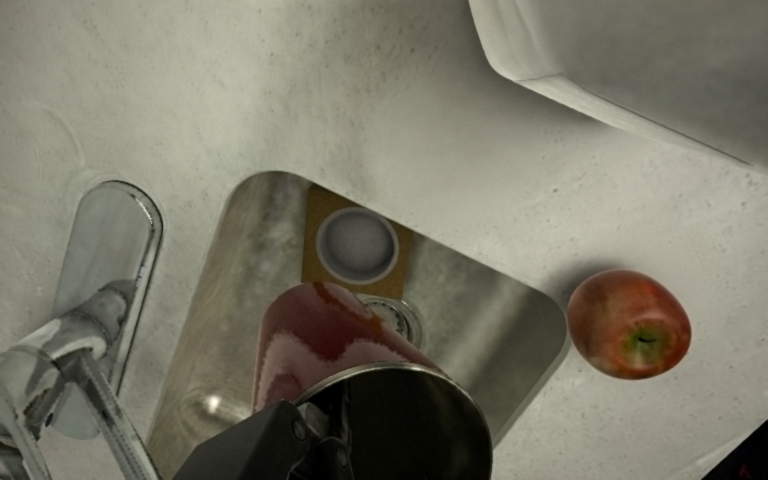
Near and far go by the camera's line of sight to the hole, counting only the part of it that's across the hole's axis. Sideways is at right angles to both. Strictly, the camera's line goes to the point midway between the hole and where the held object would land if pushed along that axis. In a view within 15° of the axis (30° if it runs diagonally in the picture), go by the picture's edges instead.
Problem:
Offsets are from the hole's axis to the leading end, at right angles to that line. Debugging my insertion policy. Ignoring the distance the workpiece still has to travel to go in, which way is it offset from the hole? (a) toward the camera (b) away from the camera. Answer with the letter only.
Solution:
a
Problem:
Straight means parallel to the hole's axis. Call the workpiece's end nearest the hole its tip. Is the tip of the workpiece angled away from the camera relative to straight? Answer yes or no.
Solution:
yes
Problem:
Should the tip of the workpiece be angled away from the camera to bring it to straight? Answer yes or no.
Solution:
no
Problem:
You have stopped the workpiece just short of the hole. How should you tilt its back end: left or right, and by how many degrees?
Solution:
Left, 17°
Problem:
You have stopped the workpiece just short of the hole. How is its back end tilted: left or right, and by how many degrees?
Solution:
Right, 17°
